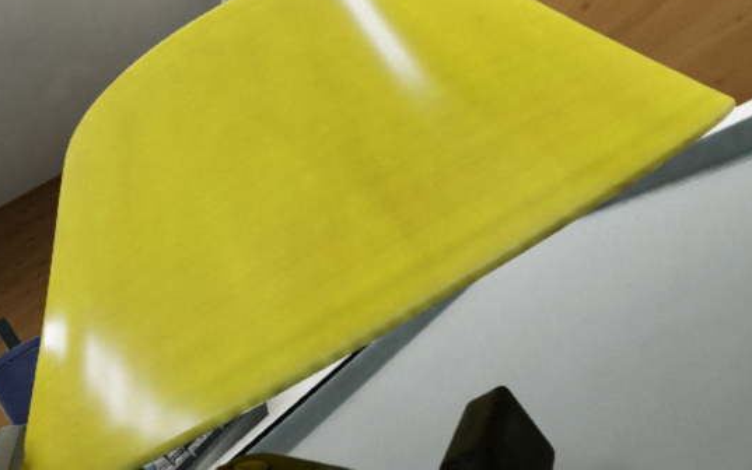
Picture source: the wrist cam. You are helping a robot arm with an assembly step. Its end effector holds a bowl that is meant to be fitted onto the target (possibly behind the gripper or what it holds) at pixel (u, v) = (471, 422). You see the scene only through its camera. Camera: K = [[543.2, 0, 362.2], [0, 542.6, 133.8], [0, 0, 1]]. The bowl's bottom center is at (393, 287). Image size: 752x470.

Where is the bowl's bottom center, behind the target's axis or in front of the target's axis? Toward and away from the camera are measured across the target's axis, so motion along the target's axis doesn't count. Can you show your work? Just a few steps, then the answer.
Bottom at (393, 287), target at (471, 422)
Gap along the axis ≈ 39.6 mm
Pushed straight on, it lands at (487, 415)
Its miss has a component of 5.1 px toward the viewer
Scale that way ≈ 1.48 px/mm
Offset = 5.1 / 1.48 = 3.4 mm
So: in front
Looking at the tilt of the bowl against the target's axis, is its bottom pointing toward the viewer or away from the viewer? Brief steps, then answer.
Bottom at (393, 287)
50 mm back along its center line: (307, 129)
If it were straight, that would be at (284, 141)
The difference has a component of 2.0 px away from the viewer
At about 0.8 px/mm, that's 2.0 / 0.8 = 2.5 mm
Its back end leans asin(2.5 / 50) = 3° that way, so its bottom points toward the viewer
So: toward
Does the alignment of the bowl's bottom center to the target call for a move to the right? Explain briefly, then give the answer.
Bottom at (393, 287), target at (471, 422)
Gap along the axis ≈ 39.6 mm
Pushed straight on, it lands at (487, 415)
Its miss has a component of 17.5 px to the right
Scale that way ≈ 3.91 px/mm
Offset = 17.5 / 3.91 = 4.5 mm
So: no
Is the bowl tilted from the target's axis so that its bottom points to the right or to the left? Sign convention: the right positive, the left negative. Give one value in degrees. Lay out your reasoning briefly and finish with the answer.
Bottom at (393, 287)
50 mm back along its center line: (307, 129)
If it were straight, that would be at (284, 141)
The difference has a component of 25.5 px to the right
At about 3.53 px/mm, that's 25.5 / 3.53 = 7.2 mm
Its back end leans asin(7.2 / 50) = 8° that way, so its bottom points to the left
So: -8
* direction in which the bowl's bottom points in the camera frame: [0.48, 0.85, -0.22]
